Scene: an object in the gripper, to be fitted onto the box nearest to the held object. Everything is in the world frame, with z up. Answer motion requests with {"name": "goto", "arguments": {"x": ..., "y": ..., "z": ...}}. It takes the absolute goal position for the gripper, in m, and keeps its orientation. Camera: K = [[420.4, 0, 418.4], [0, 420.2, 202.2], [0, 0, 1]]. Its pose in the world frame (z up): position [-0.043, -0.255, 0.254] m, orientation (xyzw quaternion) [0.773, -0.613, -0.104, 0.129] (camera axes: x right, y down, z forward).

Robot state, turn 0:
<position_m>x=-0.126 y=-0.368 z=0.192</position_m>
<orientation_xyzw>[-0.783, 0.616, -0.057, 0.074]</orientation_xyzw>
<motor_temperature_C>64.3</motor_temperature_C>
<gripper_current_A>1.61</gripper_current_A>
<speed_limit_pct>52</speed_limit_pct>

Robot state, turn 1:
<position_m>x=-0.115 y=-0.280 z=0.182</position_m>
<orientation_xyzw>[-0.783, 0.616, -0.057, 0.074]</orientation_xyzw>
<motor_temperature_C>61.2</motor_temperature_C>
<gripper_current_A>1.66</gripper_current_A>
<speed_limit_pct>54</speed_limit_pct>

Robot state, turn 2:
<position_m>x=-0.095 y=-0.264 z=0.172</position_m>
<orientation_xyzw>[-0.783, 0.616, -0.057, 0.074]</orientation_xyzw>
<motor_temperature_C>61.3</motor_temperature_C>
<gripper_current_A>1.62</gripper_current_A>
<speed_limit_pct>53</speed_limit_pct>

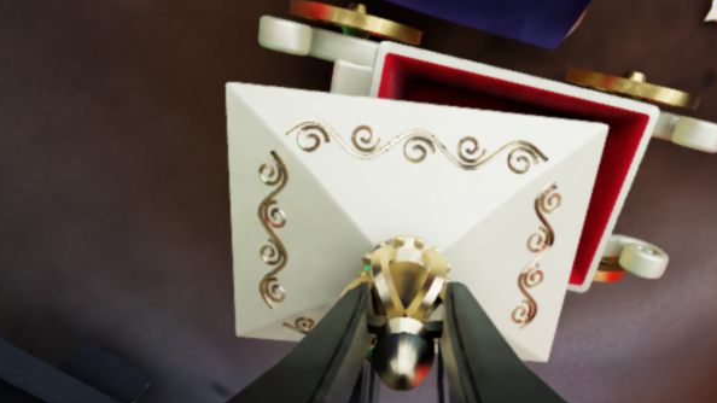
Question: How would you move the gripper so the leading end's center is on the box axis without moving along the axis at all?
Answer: {"name": "goto", "arguments": {"x": -0.078, "y": -0.289, "z": 0.172}}
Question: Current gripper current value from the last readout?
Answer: 1.62 A
